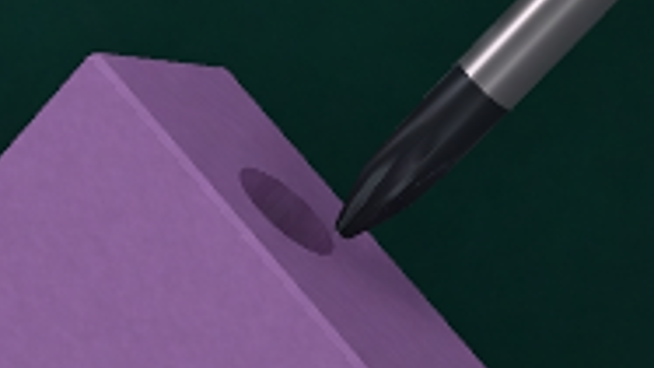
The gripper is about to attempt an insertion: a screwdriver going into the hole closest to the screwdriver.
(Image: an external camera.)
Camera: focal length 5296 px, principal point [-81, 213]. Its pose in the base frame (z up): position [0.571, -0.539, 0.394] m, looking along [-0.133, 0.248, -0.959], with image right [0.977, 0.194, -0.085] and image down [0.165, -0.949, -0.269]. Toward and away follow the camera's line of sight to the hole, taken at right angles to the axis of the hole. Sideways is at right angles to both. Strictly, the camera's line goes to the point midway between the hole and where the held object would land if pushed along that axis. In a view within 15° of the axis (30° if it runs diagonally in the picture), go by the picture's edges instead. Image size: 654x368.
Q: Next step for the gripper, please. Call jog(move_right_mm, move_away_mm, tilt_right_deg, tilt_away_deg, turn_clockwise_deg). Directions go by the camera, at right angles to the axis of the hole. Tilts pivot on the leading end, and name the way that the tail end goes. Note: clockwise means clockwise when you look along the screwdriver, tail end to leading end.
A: jog(-3.7, -1.7, -2, -7, 0)

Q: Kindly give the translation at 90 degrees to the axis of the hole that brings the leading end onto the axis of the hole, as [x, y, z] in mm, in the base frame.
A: [-3.3, 1.0, 2.2]

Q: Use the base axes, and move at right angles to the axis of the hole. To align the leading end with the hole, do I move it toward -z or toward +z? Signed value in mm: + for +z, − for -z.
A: 2

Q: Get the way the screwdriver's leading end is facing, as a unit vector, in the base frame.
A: [-0.57, -0.74, -0.36]

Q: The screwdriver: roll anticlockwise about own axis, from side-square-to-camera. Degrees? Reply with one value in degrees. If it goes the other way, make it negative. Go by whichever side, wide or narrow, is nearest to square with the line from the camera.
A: -21

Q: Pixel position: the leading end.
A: [341, 233]

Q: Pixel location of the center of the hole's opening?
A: [286, 211]

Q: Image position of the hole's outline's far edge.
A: [299, 197]

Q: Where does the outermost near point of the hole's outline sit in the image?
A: [273, 225]

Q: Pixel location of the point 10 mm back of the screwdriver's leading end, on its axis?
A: [444, 128]

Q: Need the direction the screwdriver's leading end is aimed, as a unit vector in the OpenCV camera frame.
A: [-0.67, 0.70, 0.24]

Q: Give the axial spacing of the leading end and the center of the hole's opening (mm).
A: 1
